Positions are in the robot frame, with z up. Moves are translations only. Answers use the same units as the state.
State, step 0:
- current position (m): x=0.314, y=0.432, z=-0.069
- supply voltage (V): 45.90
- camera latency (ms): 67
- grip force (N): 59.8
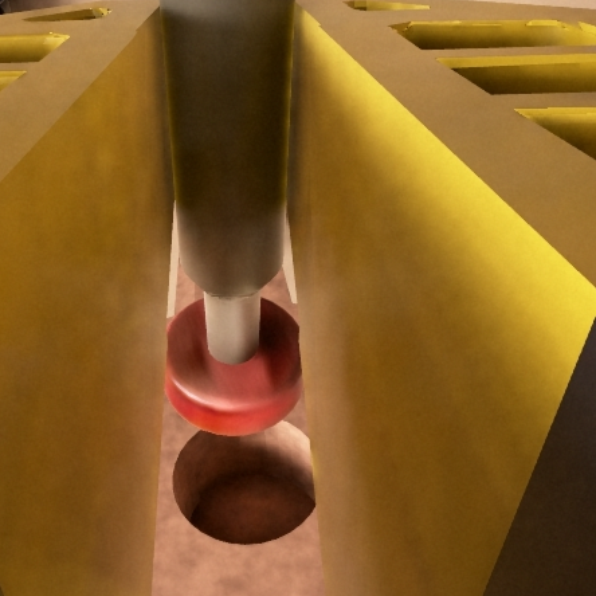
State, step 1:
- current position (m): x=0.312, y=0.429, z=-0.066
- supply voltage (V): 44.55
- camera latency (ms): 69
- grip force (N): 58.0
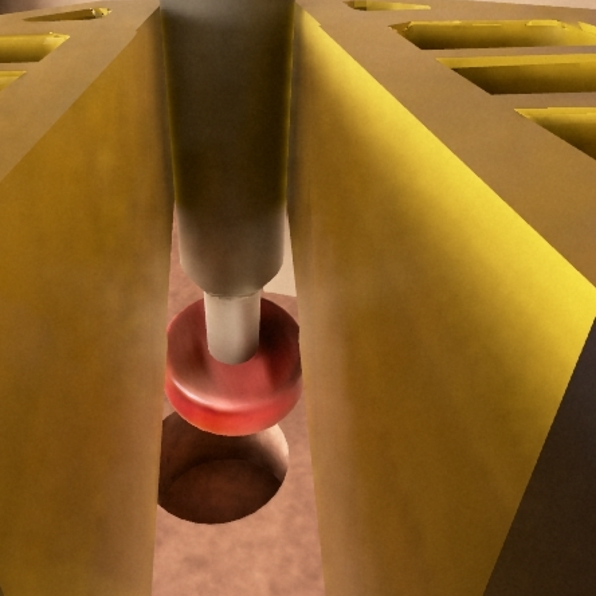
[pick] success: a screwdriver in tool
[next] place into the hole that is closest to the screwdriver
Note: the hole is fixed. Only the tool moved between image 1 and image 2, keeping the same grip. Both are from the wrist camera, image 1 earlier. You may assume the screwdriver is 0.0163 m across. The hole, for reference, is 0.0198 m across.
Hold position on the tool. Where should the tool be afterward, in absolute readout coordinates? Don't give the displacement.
x=0.312, y=0.429, z=-0.066
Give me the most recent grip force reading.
58.0 N
